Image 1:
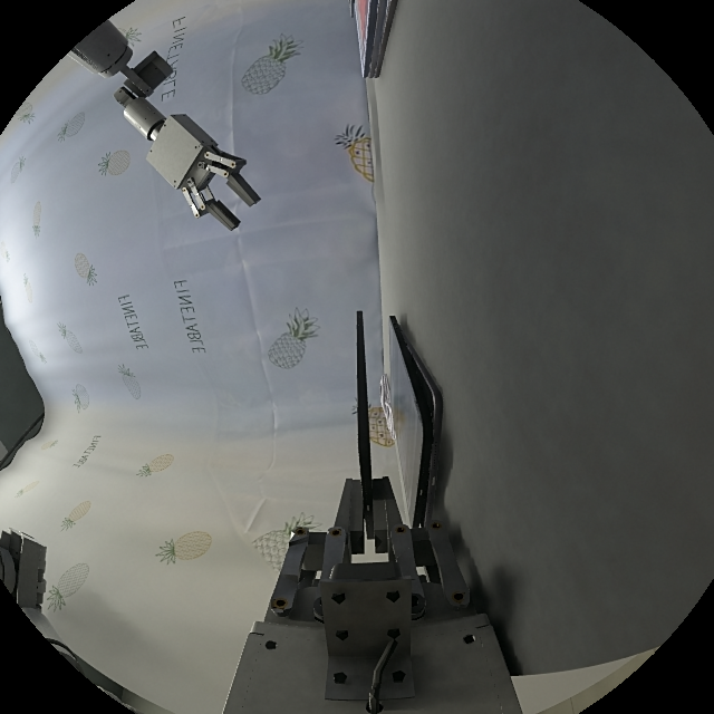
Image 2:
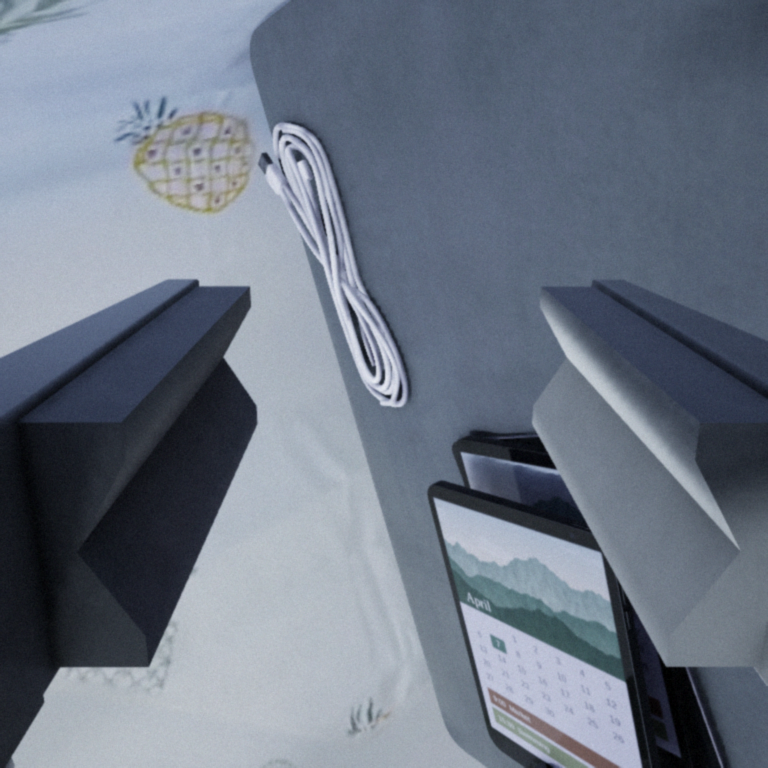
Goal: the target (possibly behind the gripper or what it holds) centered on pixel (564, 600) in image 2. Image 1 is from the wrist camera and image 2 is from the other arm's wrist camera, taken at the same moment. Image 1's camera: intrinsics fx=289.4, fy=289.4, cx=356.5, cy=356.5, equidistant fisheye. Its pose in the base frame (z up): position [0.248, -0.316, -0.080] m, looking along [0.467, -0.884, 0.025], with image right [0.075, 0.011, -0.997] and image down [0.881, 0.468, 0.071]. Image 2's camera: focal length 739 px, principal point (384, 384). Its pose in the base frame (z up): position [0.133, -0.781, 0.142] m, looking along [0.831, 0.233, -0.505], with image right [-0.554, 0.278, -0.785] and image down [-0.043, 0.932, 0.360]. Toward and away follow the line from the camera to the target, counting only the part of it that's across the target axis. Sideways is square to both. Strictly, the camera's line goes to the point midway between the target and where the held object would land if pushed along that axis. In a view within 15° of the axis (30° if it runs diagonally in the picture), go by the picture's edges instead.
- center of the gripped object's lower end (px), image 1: (368, 414)
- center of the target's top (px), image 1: (400, 411)
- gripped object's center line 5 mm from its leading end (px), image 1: (363, 414)
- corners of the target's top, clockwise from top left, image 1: (388, 312), (424, 425), (411, 533), (390, 405)
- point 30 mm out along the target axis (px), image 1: (369, 413)
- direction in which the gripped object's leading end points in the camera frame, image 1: [1.00, -0.06, -0.03]
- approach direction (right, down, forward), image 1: [1.00, -0.07, -0.03]
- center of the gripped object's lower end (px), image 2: (546, 655)
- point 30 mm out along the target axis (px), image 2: (529, 628)
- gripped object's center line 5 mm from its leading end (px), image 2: (540, 660)
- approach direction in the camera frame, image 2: [0.78, -0.36, 0.50]
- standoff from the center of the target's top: 31 mm
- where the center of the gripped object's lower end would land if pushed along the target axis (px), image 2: (582, 625)
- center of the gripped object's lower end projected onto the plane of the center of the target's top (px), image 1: (402, 411)
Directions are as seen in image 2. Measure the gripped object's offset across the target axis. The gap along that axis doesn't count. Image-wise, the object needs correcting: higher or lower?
Higher
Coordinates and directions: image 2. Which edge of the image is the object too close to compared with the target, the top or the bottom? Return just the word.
bottom
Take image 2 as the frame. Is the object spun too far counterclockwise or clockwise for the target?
Clockwise
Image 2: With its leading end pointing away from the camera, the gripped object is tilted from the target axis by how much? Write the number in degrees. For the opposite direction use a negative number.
0.8
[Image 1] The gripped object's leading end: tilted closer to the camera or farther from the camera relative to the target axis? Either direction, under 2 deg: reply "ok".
ok
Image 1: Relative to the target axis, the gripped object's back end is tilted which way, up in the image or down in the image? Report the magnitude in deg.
up, 0.8 deg
